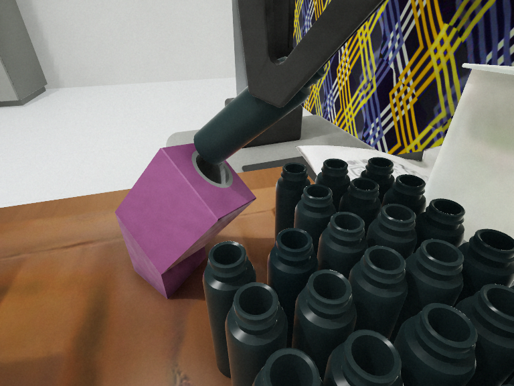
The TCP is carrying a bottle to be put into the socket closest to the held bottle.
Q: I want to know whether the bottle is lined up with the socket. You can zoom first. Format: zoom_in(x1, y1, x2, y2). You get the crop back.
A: zoom_in(140, 60, 300, 220)
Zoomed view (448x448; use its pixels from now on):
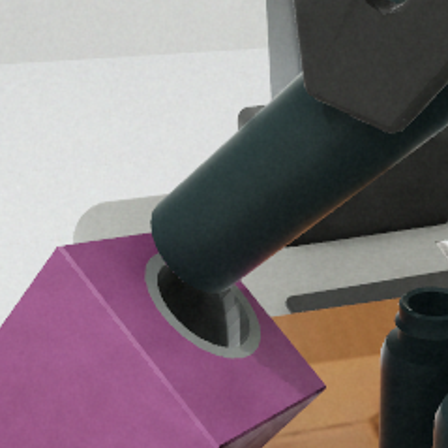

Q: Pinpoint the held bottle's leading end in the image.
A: (193, 247)

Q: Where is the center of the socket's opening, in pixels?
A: (205, 303)

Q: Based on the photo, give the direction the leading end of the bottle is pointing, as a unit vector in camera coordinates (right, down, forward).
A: [-0.70, 0.41, 0.58]

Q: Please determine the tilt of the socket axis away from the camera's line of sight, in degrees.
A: 57.9

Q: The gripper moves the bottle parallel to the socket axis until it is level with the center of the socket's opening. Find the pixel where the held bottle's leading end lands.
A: (177, 266)

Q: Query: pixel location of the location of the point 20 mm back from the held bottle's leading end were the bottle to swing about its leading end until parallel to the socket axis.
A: (261, 165)

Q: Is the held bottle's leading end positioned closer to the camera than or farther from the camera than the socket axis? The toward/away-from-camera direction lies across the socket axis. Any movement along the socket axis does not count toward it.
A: Farther

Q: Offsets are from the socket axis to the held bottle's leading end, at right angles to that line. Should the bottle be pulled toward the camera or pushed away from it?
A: pulled

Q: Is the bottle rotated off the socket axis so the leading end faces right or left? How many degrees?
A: 8.6° left

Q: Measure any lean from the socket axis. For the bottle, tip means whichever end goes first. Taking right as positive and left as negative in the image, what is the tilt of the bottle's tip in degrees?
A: -8.6°

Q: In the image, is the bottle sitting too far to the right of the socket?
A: No

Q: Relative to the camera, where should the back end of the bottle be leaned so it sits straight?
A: Away from the camera

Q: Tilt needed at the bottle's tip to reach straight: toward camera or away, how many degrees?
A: Toward, 8.8°
